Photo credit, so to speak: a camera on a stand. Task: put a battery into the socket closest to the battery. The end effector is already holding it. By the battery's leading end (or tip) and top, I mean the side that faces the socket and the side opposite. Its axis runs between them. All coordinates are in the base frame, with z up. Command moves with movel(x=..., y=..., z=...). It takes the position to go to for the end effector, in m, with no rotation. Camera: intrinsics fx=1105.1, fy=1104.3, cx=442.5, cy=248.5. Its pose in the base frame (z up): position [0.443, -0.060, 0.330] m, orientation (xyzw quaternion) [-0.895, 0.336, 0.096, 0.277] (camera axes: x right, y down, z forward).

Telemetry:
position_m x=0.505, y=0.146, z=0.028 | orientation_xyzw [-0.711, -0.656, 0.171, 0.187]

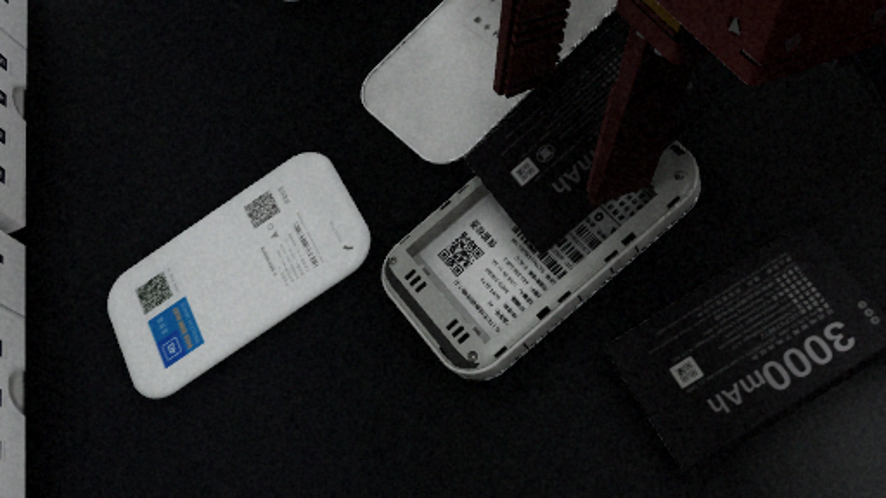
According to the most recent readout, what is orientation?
[-0.711, -0.656, 0.171, 0.187]

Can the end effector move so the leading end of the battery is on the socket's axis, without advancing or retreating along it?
movel(x=0.471, y=0.139, z=0.028)
